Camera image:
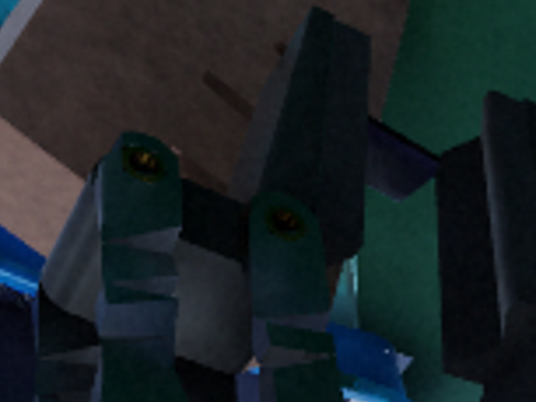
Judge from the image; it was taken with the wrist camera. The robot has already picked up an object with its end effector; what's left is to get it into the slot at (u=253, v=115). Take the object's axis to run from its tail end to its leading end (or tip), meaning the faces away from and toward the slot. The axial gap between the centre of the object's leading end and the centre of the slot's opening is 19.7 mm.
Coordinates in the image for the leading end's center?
(345,170)
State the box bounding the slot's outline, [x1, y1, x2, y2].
[202, 70, 304, 154]
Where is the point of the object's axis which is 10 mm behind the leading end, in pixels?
(374,146)
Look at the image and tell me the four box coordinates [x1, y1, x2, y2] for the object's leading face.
[290, 132, 398, 203]
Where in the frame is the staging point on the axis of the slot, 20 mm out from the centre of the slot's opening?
(312,78)
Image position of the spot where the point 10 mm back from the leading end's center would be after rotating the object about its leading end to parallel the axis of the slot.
(378,152)
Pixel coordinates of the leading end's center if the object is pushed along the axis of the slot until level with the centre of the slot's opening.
(284,202)
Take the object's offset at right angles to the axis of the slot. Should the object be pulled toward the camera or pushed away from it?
pushed
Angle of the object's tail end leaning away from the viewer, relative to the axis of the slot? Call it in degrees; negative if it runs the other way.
0
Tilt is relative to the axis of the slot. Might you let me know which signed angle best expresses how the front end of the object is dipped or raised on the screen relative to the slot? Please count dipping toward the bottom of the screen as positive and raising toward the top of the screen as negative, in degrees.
+9°
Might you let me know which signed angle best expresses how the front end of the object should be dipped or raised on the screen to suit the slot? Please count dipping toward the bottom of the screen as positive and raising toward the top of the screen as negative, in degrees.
-9°
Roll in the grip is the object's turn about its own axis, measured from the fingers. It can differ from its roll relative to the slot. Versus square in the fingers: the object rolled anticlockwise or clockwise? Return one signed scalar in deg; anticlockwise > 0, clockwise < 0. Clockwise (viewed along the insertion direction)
-3
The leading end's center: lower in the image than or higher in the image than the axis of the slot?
lower
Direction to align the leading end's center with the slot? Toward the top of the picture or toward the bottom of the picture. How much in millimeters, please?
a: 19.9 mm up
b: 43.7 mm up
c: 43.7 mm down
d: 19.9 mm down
a
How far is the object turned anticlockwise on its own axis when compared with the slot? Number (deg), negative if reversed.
1
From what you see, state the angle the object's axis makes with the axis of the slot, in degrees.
9
